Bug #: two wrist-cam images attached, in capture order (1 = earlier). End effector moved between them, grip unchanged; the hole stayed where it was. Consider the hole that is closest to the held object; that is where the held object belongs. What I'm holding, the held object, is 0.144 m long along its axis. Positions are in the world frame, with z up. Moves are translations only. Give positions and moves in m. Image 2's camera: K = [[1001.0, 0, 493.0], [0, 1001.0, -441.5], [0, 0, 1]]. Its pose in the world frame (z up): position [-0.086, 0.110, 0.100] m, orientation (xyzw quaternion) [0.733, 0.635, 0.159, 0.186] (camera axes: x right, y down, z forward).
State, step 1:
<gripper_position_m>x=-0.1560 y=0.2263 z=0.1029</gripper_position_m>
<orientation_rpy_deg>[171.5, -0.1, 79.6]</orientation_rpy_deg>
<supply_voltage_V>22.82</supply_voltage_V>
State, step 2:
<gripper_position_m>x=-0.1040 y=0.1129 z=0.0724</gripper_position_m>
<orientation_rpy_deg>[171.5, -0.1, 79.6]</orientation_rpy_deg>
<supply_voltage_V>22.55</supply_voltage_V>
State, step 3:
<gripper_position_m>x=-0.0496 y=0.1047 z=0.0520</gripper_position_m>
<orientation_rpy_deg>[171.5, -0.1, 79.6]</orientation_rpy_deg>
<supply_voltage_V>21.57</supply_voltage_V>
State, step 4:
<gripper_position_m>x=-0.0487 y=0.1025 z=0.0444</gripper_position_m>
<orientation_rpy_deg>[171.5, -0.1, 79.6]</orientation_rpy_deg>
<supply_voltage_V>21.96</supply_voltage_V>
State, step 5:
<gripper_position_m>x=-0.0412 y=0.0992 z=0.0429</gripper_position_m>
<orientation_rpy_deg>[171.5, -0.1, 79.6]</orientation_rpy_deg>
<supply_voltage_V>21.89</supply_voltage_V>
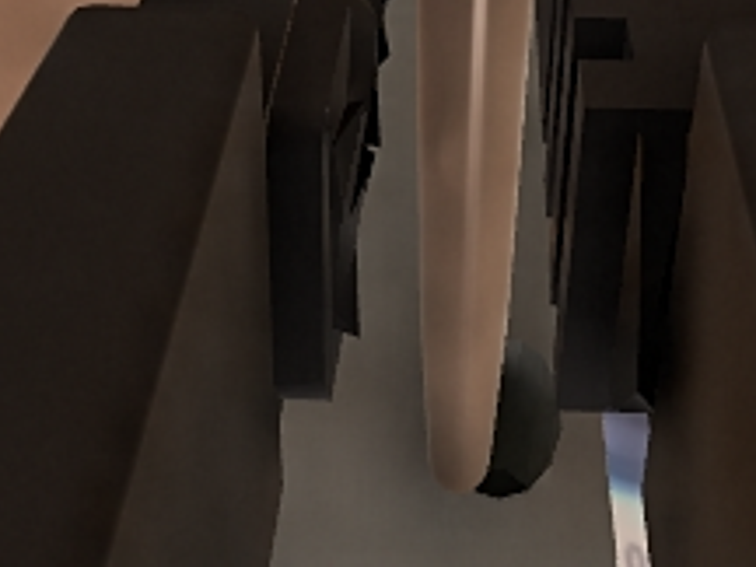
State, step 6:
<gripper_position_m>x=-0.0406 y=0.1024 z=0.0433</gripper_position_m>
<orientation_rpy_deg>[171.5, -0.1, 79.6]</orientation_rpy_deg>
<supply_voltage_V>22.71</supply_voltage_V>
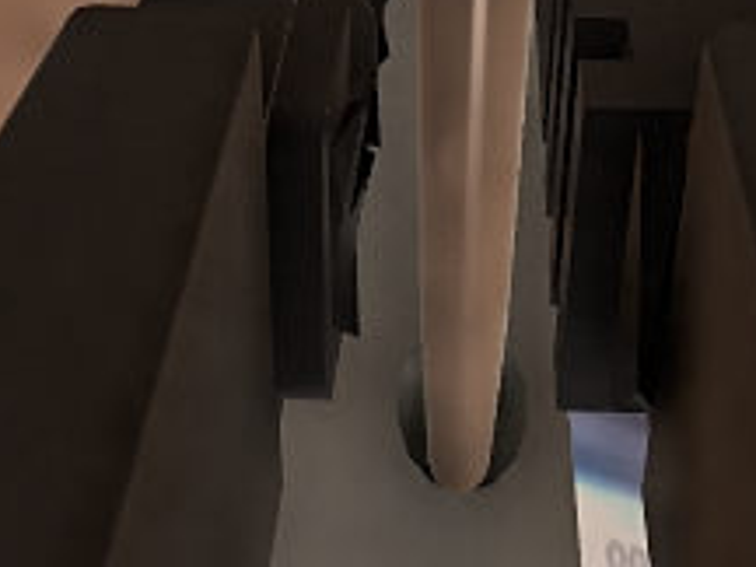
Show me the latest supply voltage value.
22.71 V
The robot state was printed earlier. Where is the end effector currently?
x=-0.0406 y=0.1024 z=0.0433
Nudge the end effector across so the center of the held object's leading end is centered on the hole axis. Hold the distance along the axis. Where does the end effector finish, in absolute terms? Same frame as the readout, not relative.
x=-0.0406 y=0.1025 z=0.0379
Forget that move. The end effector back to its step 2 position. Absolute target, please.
x=-0.1040 y=0.1129 z=0.0724
